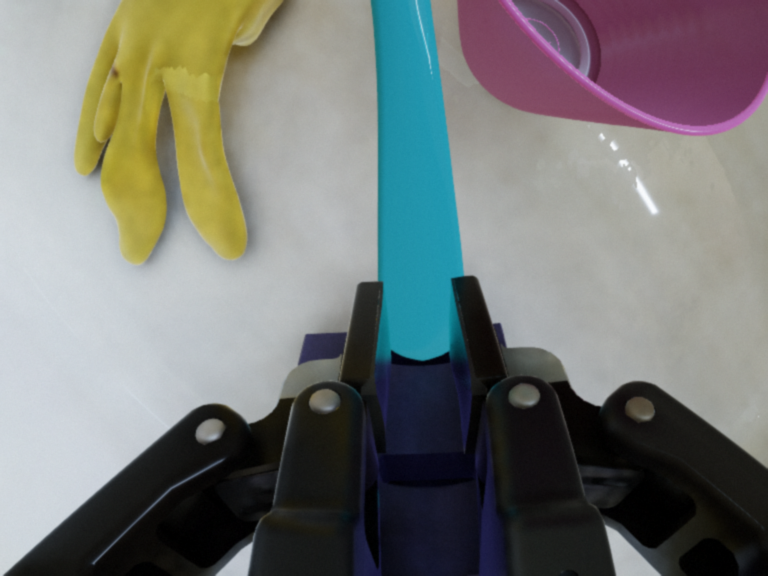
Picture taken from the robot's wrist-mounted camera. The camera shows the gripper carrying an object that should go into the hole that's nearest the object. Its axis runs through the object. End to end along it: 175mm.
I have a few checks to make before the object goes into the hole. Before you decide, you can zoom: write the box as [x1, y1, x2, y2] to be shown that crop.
[210, 0, 660, 450]
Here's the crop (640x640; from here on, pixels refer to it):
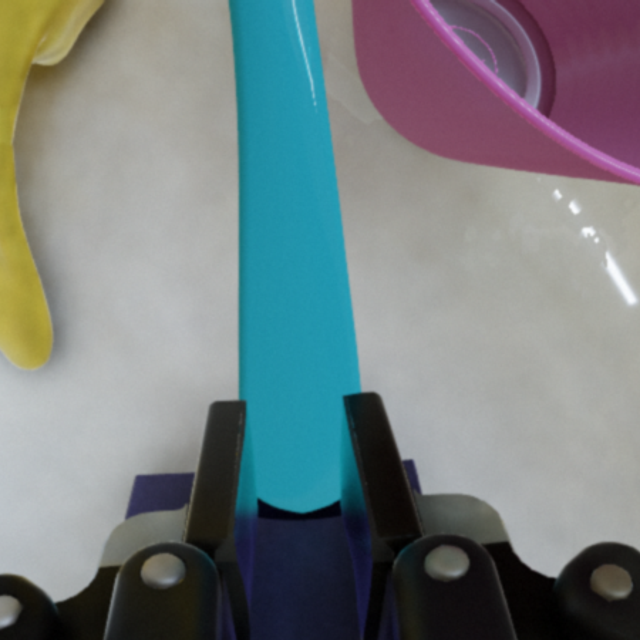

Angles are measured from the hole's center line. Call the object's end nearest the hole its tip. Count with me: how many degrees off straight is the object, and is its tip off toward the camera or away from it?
5 degrees, toward the camera.

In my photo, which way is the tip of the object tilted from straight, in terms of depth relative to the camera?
Toward the camera

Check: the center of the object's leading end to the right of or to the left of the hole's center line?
Left

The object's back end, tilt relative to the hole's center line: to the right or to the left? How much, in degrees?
Right, 1°

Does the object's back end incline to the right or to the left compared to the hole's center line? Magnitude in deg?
Right, 1°

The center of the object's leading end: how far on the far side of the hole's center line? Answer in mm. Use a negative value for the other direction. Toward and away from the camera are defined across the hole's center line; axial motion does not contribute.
-2.7

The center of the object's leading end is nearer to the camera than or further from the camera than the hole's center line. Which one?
Nearer
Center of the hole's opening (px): x=307, y=502
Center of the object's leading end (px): x=302, y=505
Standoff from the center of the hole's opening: 2.5 mm
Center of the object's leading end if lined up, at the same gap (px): x=307, y=495
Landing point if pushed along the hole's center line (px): x=303, y=513
